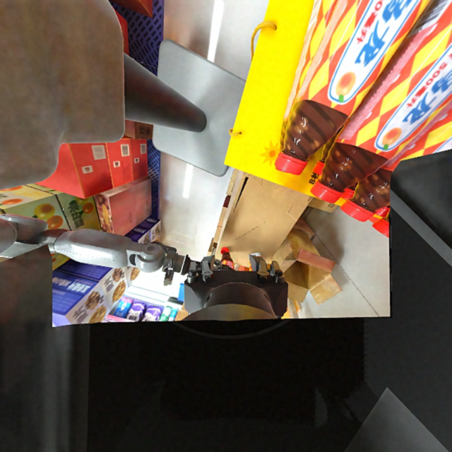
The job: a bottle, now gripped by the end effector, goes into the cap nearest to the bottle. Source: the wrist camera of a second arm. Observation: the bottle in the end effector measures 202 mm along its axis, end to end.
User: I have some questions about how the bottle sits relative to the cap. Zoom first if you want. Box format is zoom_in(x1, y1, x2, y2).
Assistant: zoom_in(190, 190, 290, 290)
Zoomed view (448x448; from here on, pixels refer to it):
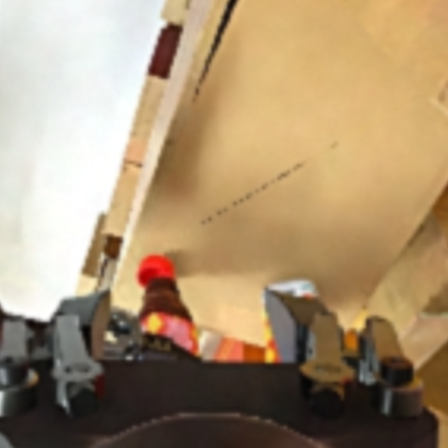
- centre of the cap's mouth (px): (154, 278)
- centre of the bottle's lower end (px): (161, 287)
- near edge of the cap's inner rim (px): (156, 266)
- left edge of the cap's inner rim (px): (138, 276)
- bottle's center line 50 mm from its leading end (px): (163, 324)
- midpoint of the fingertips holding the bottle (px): (191, 381)
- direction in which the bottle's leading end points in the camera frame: [-0.04, -0.56, 0.83]
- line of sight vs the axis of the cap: 43.6°
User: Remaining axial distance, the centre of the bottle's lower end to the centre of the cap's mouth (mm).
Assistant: Unclear at this size: probably 0 to 46 mm. A closer look would settle it.
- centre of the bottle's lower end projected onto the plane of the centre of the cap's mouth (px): (162, 281)
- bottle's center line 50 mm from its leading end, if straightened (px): (155, 323)
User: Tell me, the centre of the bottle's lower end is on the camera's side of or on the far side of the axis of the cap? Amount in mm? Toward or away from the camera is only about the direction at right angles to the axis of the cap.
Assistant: Can't tell exactly from this view: probably between 3.0 mm to the camera's side and 16.0 mm to the far side. I'd look again from closer, or from another side.
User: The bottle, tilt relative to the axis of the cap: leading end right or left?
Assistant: left
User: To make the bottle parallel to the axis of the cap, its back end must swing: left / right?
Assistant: left
